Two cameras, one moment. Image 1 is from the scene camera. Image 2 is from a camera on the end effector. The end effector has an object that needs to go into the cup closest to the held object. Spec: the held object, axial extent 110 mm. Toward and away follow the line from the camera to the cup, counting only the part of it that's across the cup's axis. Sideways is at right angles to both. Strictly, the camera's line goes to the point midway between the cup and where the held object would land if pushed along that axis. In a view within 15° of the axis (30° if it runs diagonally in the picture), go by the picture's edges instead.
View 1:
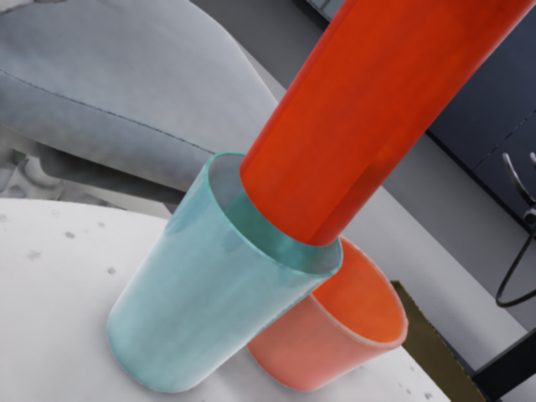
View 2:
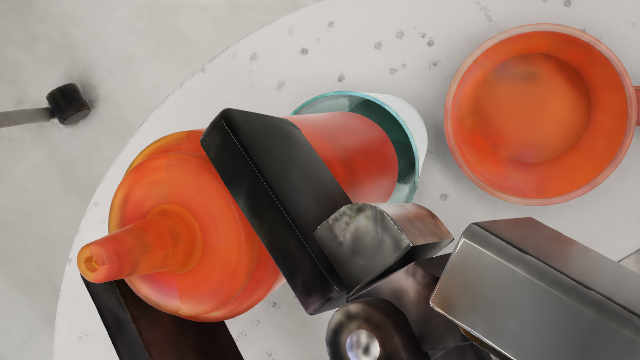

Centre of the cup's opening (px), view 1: (277, 210)
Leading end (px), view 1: (287, 201)
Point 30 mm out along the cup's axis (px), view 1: (346, 131)
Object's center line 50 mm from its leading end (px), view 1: (413, 60)
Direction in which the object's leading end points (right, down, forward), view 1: [-0.58, 0.67, 0.46]
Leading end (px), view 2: (343, 166)
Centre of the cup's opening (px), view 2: (342, 168)
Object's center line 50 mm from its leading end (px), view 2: (289, 204)
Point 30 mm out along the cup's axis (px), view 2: (313, 187)
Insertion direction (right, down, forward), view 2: [0.29, -0.18, 0.94]
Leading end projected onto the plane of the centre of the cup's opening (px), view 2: (346, 165)
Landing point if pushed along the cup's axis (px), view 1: (280, 209)
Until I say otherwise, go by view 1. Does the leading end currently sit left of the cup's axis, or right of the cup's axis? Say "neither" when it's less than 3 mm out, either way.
neither
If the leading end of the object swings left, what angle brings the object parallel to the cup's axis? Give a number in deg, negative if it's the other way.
0
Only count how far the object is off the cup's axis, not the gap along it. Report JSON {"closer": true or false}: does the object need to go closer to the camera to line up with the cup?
{"closer": true}
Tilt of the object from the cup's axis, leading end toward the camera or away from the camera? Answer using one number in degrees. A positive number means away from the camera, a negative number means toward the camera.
1
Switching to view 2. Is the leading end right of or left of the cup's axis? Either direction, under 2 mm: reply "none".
none
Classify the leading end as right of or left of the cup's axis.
Right
